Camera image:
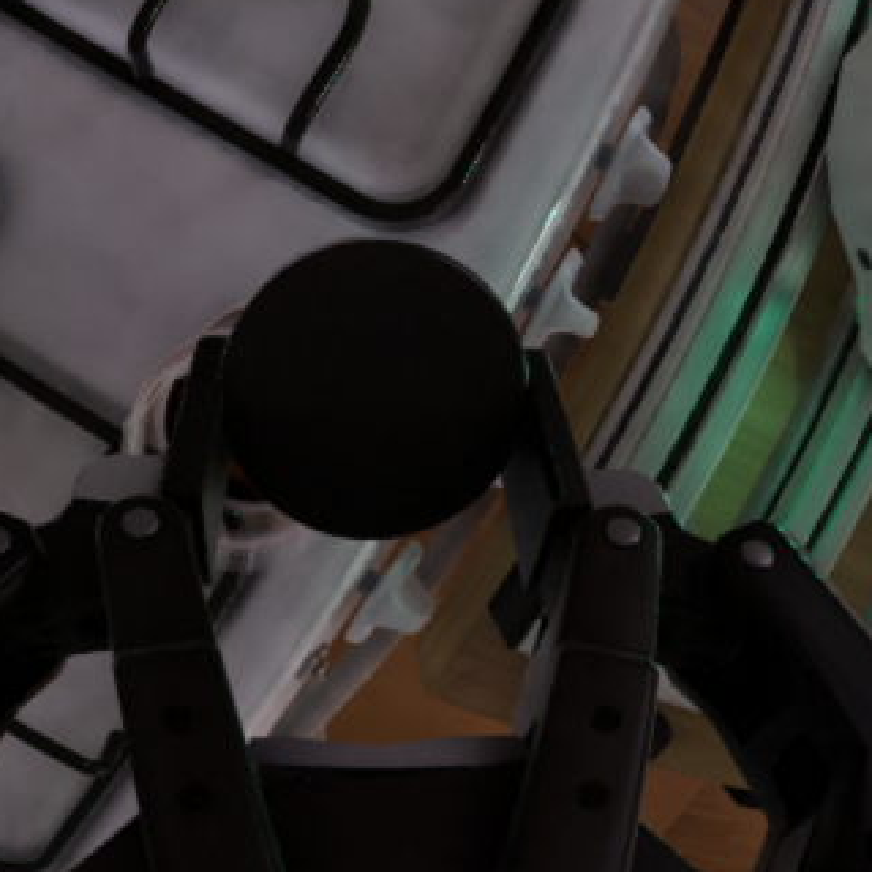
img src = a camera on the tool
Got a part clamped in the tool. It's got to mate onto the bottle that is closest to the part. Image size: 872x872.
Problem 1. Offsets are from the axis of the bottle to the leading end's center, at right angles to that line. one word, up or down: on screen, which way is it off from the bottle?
up
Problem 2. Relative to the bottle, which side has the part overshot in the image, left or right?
Right
